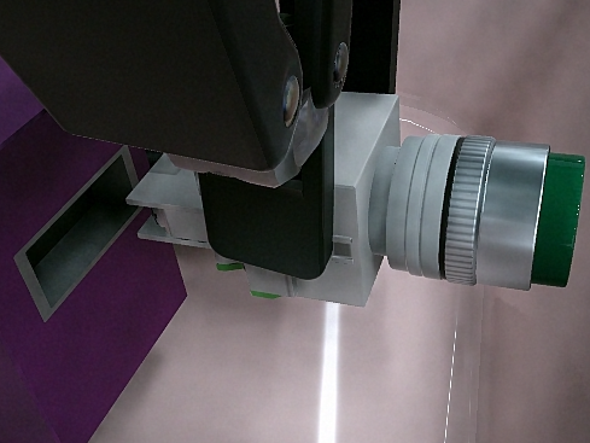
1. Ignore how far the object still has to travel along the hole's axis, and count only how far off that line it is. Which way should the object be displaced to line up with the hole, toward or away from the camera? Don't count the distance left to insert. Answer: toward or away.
toward

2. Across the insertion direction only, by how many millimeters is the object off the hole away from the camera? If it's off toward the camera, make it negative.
+9.4 mm

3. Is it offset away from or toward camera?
Away

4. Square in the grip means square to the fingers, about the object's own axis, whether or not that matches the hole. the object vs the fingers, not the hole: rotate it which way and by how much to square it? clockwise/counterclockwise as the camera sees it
counterclockwise, 3°

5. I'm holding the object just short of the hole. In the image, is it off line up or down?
up
